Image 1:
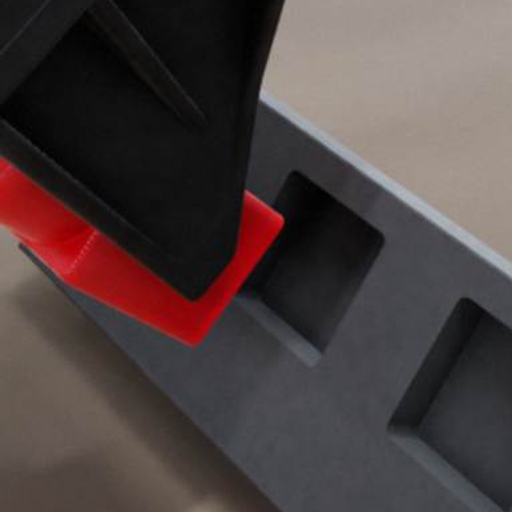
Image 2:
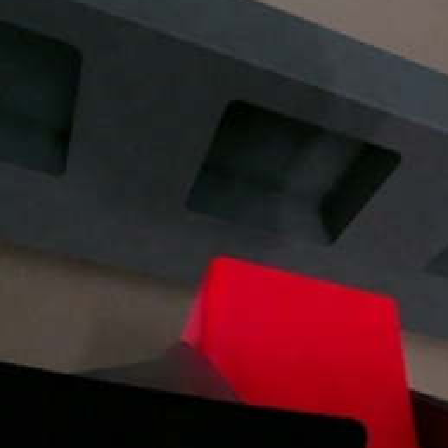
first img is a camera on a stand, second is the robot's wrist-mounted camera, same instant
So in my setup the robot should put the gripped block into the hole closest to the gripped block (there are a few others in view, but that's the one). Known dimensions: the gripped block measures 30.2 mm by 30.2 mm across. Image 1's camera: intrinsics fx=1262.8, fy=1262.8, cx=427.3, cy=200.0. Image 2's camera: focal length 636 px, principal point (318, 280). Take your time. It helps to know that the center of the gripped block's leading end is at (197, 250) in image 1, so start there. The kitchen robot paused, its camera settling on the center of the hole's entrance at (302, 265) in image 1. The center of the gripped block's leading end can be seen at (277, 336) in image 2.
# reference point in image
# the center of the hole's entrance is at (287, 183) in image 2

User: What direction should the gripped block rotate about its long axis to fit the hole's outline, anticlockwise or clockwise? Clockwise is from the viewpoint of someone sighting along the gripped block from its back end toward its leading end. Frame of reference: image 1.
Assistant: clockwise
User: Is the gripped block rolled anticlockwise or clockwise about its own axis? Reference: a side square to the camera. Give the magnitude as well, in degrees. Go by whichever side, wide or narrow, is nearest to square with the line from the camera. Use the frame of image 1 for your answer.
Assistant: clockwise, 5 deg
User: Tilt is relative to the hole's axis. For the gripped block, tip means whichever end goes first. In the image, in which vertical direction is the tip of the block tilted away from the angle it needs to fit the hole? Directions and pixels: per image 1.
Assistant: Down
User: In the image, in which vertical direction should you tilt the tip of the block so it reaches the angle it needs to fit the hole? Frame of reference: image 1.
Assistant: Up
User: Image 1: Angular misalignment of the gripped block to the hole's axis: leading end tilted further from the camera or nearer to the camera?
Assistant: further
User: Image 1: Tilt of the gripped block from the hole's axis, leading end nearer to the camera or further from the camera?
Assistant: further
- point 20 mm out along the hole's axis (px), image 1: (240, 251)
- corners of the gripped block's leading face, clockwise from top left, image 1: (200, 157), (288, 220), (195, 350), (113, 277)
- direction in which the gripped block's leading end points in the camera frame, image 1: [0.47, 0.40, 0.79]
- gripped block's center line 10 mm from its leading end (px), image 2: (277, 386)
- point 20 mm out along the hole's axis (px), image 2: (283, 273)
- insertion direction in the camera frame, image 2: [0.02, -0.86, 0.52]
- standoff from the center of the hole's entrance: 31.3 mm
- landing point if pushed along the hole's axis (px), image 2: (285, 189)
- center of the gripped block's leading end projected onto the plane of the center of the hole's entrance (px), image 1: (299, 273)
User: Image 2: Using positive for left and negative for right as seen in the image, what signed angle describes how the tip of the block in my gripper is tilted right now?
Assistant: 2°
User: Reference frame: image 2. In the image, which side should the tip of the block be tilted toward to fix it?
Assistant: Right
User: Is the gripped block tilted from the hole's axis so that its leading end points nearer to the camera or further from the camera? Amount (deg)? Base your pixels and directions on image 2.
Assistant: further, 13 deg
